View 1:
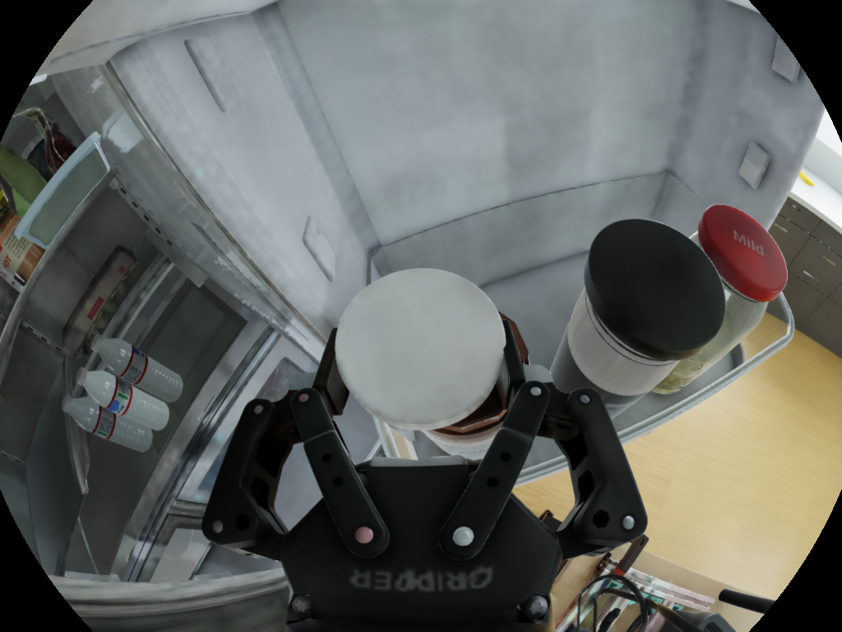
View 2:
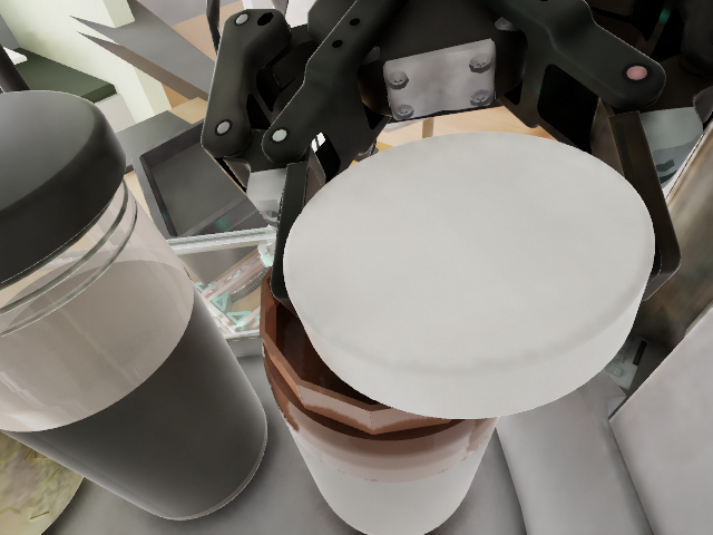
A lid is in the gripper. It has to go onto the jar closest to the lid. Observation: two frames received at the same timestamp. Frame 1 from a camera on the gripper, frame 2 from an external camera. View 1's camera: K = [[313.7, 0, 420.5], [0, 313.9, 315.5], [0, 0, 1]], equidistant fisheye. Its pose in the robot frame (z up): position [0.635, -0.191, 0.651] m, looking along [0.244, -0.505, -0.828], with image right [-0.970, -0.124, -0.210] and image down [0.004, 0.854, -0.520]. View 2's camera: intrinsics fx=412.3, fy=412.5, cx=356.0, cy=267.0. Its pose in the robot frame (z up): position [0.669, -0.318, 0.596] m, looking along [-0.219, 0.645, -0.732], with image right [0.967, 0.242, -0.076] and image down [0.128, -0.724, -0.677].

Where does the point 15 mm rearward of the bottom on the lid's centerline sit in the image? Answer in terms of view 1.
(419, 336)

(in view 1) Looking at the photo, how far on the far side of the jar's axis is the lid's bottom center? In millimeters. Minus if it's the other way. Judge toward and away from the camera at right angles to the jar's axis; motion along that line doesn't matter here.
6

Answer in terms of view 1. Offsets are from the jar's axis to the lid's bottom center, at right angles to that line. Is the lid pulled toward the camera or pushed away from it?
pushed

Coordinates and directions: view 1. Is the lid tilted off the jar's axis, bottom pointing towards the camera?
No

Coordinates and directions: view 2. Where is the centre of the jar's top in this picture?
(384, 286)

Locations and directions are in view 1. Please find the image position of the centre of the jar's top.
(458, 358)

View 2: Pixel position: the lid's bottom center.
(452, 269)

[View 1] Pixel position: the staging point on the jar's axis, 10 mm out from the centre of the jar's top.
(456, 349)

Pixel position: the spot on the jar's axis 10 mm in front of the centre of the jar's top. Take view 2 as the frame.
(383, 260)

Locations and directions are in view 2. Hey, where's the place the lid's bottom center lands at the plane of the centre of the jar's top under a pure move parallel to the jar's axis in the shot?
(448, 293)

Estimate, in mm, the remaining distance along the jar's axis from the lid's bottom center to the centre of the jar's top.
9 mm

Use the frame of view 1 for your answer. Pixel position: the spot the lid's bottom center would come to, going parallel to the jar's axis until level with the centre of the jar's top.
(425, 358)

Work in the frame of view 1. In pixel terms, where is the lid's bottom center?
(421, 350)

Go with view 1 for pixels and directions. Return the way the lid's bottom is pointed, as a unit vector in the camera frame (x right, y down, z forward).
[0.05, 0.50, 0.86]

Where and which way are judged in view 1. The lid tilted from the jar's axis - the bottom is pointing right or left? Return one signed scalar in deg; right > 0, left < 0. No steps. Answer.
-8

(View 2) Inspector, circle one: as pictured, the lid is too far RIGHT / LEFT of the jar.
Right
